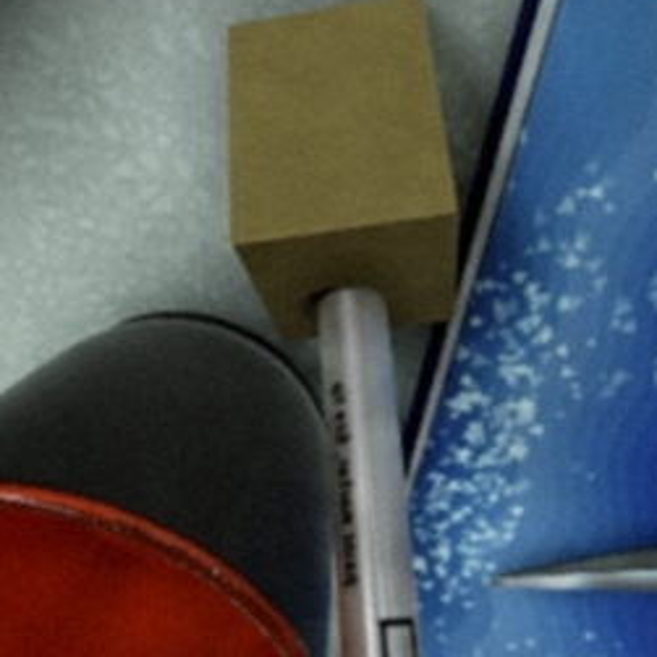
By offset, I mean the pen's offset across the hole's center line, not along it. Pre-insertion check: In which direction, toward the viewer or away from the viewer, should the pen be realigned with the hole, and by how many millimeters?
Away from the viewer, 6 mm

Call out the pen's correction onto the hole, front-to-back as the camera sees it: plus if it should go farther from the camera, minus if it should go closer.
+6 mm

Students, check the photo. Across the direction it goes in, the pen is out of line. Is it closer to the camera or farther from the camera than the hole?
Closer

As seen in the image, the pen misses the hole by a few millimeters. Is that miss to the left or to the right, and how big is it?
To the right, 2 mm

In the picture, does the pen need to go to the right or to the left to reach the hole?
It needs to go to the left.
